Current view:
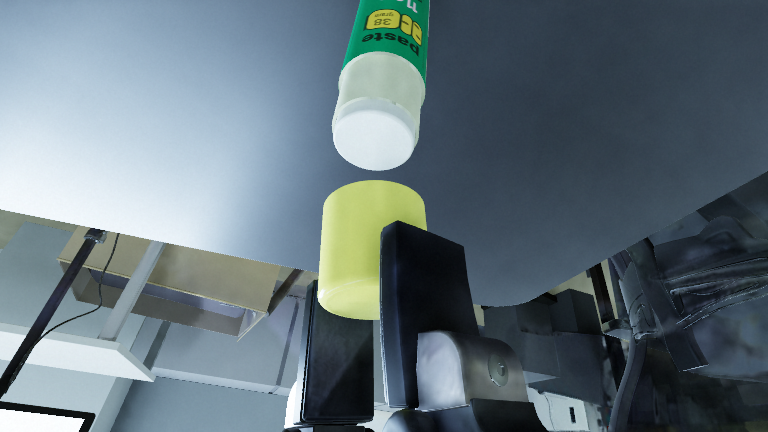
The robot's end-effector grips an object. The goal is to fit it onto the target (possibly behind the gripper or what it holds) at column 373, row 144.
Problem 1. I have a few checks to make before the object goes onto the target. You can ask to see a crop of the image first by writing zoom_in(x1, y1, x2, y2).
zoom_in(210, 50, 540, 380)
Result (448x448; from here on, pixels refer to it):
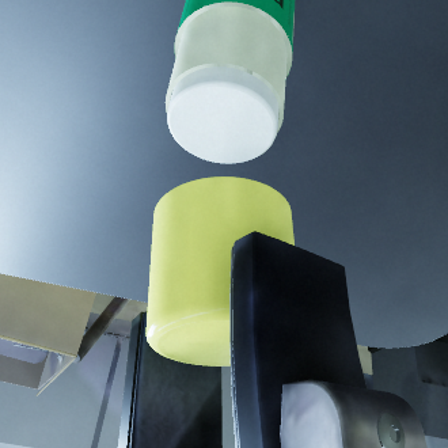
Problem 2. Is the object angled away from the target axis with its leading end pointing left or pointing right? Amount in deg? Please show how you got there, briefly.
Leading end at (222, 218)
20 mm back along its center line: (224, 300)
If it were straight, that would be at (211, 299)
The difference has a component of 12.6 px right
At about 4.92 px/mm, that's 12.6 / 4.92 = 2.6 mm
Its back end leans asin(2.6 / 20) = 7° that way, so its leading end points left
Final answer: Left, 7°
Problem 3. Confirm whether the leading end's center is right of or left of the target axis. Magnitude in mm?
Right, 3.2 mm
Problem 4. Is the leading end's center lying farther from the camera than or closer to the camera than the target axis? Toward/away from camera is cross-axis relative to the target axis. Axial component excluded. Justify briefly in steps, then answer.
Leading end at (222, 218), target at (221, 128)
Gap along the axis ≈ 15.7 mm
Pushed straight on, it lands at (230, 166)
Its miss has a component of 36.1 px farther from the camera
Scale that way ≈ 2.94 px/mm
Offset = 36.1 / 2.94 = 12.3 mm
Final answer: Farther
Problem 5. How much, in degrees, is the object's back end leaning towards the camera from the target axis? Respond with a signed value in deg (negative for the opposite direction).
0
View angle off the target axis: 45°
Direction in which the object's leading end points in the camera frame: [-0.03, -0.84, 0.54]
